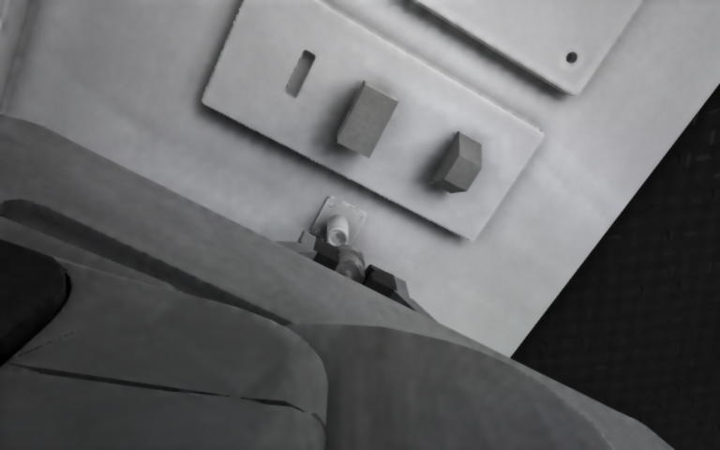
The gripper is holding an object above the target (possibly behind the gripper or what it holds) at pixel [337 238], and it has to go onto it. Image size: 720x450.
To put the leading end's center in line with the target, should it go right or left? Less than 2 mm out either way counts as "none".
left
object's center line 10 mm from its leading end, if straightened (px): (345, 275)
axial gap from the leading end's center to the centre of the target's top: 1.4 mm
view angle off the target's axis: 23 deg
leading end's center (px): (345, 263)
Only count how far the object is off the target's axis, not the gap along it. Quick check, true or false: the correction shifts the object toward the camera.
True
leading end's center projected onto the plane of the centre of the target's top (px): (345, 261)
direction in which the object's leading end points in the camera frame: [-0.02, -0.27, 0.96]
